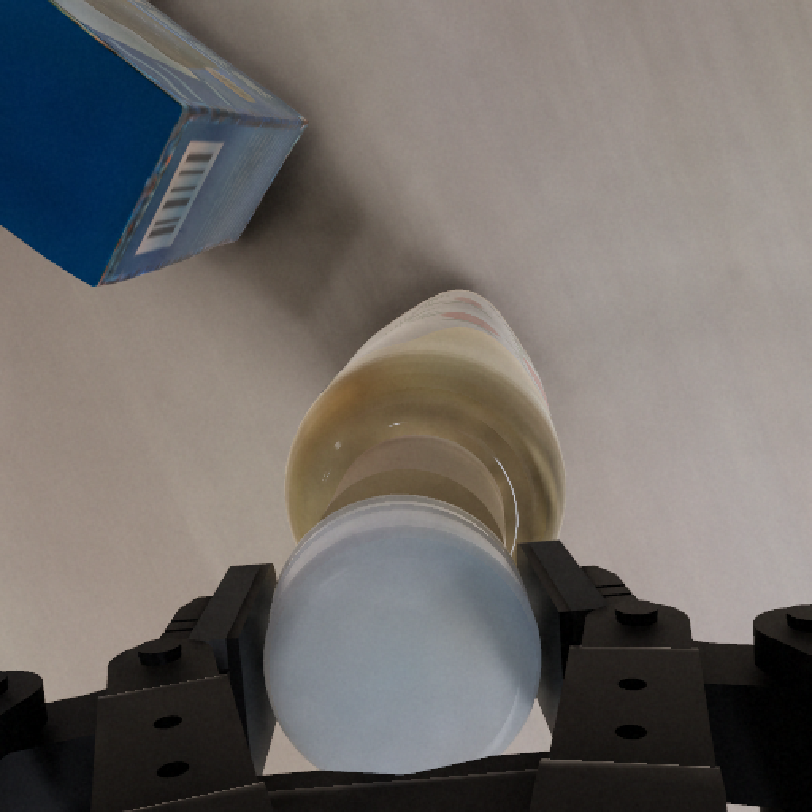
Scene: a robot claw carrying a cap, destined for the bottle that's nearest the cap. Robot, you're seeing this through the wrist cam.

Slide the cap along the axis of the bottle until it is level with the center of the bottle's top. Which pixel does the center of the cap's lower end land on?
x=408, y=575
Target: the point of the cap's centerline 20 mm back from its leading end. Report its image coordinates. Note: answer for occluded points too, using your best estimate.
x=403, y=667
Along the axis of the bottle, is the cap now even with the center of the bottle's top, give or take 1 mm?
No
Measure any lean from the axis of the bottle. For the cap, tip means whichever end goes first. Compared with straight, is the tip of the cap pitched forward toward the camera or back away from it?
The tip is pitched back away from the camera.
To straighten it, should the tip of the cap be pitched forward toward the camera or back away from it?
The tip should be pitched forward toward the camera.
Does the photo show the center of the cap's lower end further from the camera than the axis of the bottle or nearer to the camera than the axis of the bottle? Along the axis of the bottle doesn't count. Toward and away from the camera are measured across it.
Further
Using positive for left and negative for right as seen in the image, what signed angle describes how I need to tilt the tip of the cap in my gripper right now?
-5°
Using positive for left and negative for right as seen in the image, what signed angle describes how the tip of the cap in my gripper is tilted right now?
5°
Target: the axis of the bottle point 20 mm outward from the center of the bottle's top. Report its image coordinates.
x=398, y=609
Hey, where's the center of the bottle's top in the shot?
x=408, y=563
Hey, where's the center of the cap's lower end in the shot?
x=399, y=619
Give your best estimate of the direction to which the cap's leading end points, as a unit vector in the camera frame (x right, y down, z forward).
[-0.03, -0.12, 0.99]
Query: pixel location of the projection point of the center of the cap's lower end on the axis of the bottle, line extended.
x=399, y=606
